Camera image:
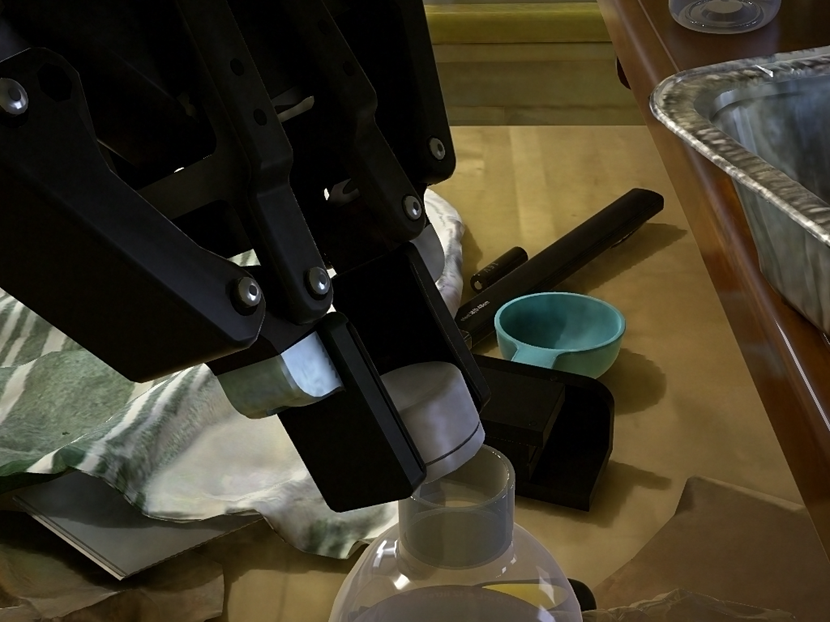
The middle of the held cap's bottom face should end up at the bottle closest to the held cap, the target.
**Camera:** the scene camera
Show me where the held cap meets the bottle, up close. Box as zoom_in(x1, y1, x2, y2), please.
zoom_in(240, 292, 570, 622)
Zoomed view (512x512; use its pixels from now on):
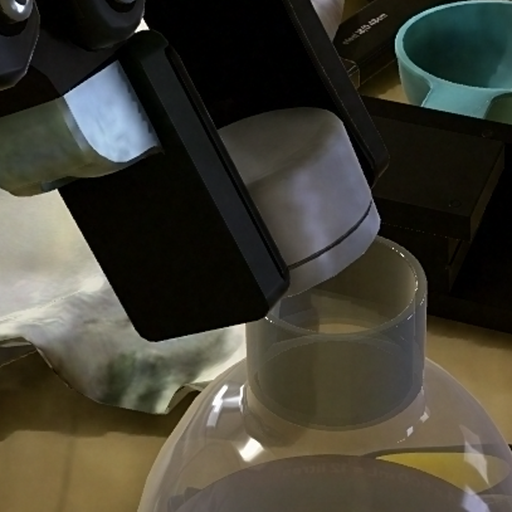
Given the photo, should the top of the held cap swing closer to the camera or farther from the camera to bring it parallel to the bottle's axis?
Closer
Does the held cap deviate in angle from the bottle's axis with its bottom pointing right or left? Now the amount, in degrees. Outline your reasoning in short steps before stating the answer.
Bottom at (285, 253)
10 mm back along its center line: (259, 186)
If it were straight, that would be at (285, 189)
The difference has a component of 26.2 px left
At about 7.84 px/mm, that's 26.2 / 7.84 = 3.3 mm
Its top leans asin(3.3 / 10) = 19° that way, so its bottom points right
So: 19° right
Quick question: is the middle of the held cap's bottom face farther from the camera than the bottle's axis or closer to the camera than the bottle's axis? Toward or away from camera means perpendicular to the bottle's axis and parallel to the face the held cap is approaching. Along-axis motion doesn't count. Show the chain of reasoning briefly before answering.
Bottom at (285, 253), bottle at (336, 280)
Gap along the axis ≈ 14.6 mm
Pushed straight on, it lands at (286, 343)
Its miss has a component of 62.6 px closer to the camera
Scale that way ≈ 4.52 px/mm
Offset = 62.6 / 4.52 = 13.8 mm
So: Closer
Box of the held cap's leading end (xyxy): [191, 202, 380, 309]
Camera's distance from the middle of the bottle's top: 26.1 cm
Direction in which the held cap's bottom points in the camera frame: [0.34, 0.90, 0.28]
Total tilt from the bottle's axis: 22°
